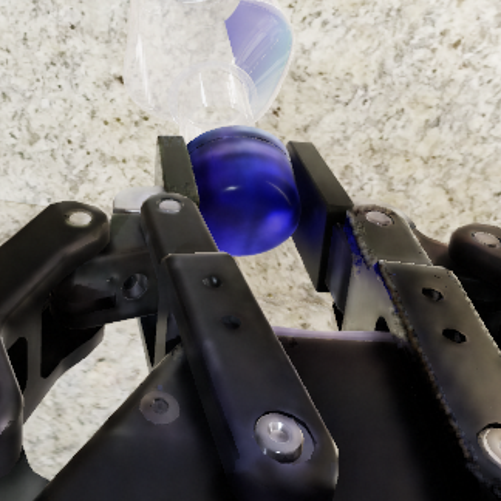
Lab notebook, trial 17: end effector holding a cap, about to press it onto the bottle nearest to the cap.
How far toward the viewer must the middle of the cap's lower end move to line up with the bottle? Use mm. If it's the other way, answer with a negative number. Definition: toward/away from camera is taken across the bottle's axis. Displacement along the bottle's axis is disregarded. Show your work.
Leading end at [232, 165], bottle at [217, 132]
Gap along the axis ≈ 34.1 mm
Pushed straight on, it lands at [220, 100]
Its miss has a component of 31.7 px toward the viewer
Scale that way ≈ 2.56 px/mm
Offset = 31.7 / 2.56 = 12.4 mm
So: -12.4
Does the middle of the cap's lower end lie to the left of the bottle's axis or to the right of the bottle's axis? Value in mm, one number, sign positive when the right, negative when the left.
2.7
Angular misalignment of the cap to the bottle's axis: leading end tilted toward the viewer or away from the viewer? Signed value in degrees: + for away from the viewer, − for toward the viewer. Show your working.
Leading end at [232, 165]
20 mm back along its center line: [243, 225]
If it were straight, that would be at [242, 216]
The difference has a component of 9.9 px away from the viewer
At about 3.13 px/mm, that's 9.9 / 3.13 = 3.2 mm
Its tail end leans asin(3.2 / 20) = 9° that way, so its leading end points toward the viewer
So: -9
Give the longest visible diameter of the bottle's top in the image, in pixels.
77
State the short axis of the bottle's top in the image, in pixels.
62
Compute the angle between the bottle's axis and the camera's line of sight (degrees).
35
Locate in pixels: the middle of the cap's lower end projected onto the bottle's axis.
[228, 201]
